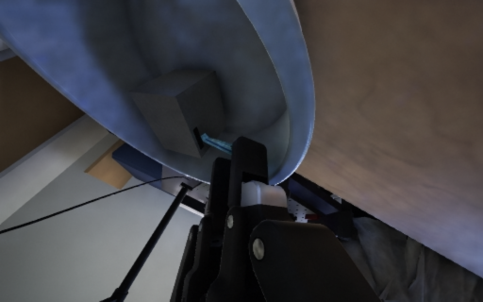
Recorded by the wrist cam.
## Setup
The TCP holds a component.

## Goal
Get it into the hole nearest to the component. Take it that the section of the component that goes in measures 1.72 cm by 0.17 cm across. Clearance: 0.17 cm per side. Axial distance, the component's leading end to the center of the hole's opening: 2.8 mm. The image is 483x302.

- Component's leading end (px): (201, 136)
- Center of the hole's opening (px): (198, 138)
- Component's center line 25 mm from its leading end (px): (228, 148)
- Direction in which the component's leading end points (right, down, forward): [-0.88, -0.37, 0.30]
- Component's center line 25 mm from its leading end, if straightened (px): (230, 142)
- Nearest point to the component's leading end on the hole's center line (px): (201, 139)
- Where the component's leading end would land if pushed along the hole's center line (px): (198, 136)
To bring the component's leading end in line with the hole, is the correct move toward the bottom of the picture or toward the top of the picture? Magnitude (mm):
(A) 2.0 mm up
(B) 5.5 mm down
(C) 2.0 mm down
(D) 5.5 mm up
C
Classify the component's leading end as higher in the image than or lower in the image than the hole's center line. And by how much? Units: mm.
2.0 mm higher
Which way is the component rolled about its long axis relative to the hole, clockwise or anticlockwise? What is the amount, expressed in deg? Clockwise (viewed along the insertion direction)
4 deg clockwise
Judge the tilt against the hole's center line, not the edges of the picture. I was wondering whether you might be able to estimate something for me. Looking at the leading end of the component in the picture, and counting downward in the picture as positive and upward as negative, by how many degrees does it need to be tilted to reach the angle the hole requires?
+10°
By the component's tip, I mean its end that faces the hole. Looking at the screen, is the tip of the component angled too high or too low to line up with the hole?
Too high
